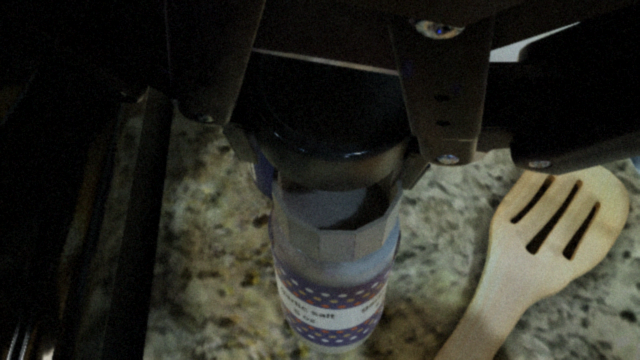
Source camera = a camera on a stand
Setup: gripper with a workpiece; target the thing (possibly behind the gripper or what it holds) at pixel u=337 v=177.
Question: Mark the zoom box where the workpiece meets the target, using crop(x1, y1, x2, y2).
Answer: crop(220, 10, 540, 330)
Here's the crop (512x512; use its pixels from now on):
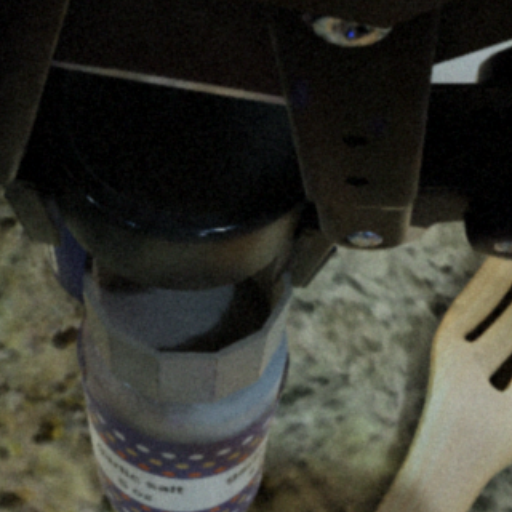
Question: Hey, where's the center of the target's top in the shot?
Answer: [187, 268]
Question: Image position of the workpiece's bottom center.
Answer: [180, 178]
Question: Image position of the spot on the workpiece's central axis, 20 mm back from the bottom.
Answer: [187, 110]
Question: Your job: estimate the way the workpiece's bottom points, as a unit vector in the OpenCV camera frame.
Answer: [-0.03, 0.41, 0.91]
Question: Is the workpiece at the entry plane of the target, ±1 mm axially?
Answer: no
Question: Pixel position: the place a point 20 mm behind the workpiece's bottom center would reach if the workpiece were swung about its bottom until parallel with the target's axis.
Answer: [182, 91]
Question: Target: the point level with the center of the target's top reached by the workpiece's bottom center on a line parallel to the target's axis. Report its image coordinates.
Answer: [179, 227]
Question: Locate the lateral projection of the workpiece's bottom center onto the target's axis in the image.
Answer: [189, 221]
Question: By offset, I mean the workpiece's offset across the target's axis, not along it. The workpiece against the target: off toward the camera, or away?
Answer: away
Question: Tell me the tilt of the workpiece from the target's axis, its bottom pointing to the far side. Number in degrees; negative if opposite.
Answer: 11
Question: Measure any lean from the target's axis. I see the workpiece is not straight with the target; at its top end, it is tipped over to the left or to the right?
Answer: It is tipped to the right.
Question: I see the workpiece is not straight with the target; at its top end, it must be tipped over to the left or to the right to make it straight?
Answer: It must be tipped to the left.
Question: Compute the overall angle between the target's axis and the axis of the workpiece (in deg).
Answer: 11 degrees
